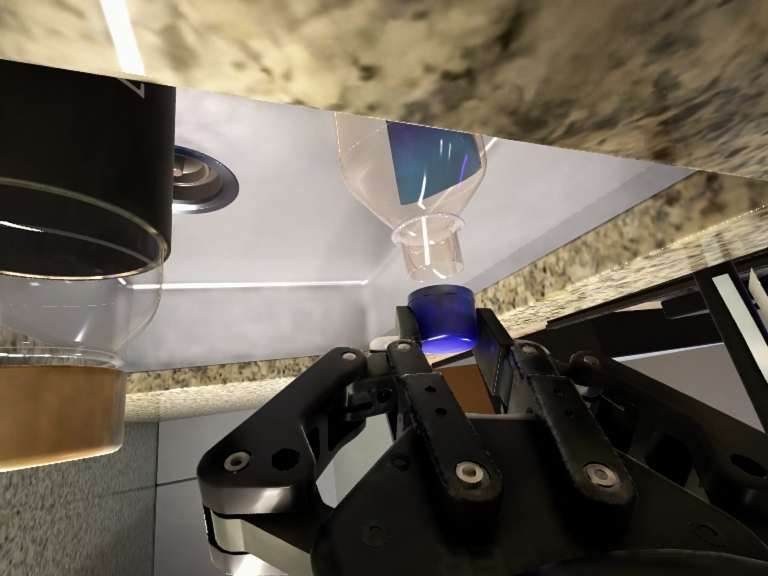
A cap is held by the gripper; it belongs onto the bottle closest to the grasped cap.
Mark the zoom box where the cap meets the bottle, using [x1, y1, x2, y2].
[380, 230, 530, 380]
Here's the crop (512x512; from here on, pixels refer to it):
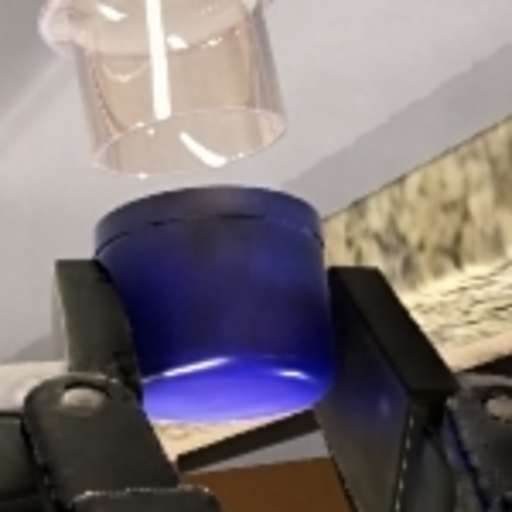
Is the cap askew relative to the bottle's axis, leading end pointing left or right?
right
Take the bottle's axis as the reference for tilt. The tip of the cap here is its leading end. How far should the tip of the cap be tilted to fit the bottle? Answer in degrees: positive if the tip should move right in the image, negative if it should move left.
-6°
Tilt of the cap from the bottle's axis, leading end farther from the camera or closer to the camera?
farther
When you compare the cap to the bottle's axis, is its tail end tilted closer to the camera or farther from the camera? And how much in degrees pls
closer, 7 degrees
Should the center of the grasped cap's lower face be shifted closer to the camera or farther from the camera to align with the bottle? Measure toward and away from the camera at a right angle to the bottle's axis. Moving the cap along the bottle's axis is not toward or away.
closer
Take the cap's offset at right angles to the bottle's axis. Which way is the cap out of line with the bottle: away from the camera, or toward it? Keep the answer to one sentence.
It is out of line away from the camera.
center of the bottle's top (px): [189, 144]
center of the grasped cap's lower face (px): [205, 230]
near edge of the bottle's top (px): [182, 111]
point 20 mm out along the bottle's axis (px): [218, 296]
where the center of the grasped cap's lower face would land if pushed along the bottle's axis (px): [194, 173]
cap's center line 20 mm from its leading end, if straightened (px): [233, 376]
